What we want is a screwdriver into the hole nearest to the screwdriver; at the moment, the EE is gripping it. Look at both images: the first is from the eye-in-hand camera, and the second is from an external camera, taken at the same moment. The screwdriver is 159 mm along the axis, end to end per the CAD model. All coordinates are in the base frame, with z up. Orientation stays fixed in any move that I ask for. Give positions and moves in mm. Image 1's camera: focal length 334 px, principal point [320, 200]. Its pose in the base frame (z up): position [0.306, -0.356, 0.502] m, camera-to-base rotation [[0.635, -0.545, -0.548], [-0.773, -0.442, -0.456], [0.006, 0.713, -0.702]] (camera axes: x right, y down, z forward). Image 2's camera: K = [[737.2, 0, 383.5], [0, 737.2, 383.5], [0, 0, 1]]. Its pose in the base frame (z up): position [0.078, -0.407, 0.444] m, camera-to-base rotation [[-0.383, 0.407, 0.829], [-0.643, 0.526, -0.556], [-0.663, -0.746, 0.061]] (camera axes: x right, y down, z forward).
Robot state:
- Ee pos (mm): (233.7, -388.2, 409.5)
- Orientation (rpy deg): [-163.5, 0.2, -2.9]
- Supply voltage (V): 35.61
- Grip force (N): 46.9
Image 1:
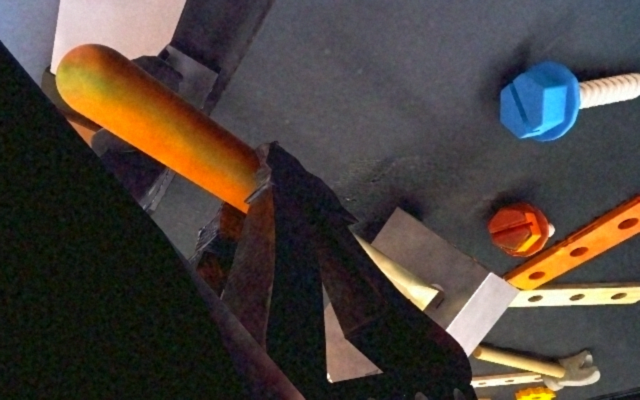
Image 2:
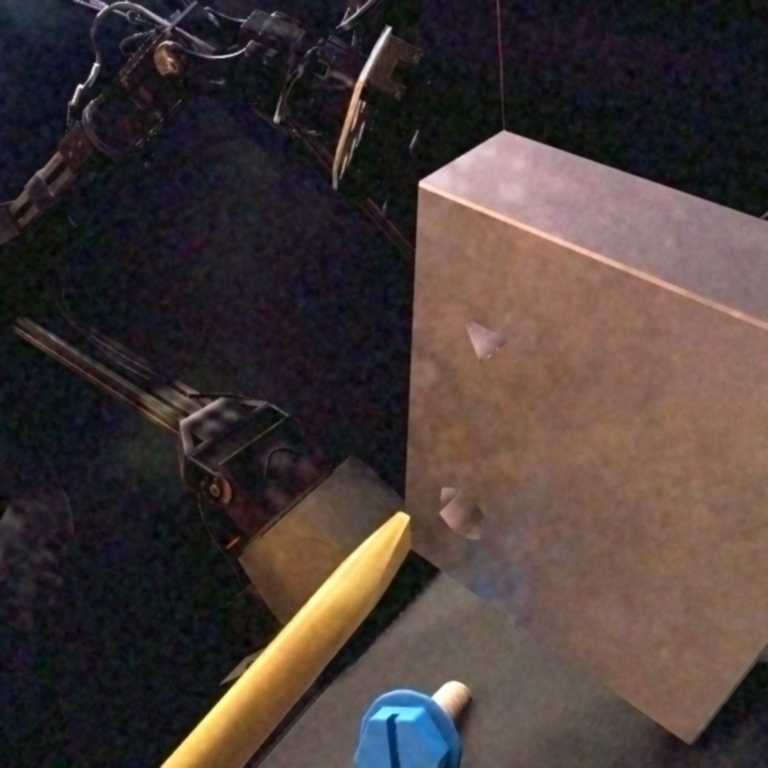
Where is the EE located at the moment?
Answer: (233.7, -388.2, 409.5)
